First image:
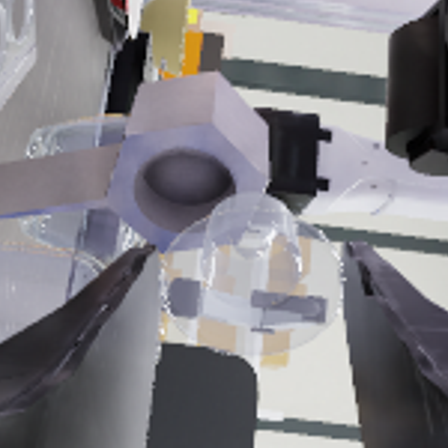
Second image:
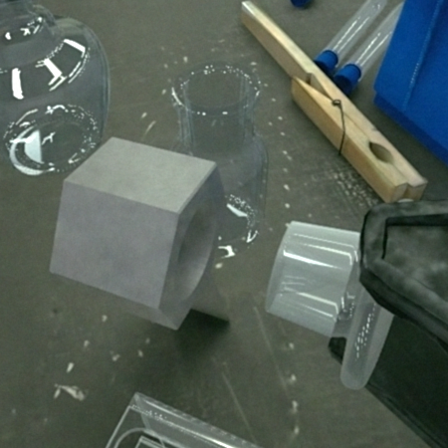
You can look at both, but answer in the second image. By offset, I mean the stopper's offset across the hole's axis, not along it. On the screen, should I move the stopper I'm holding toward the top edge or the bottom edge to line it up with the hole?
bottom

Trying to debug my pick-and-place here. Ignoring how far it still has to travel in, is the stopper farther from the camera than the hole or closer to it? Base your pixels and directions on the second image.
Closer
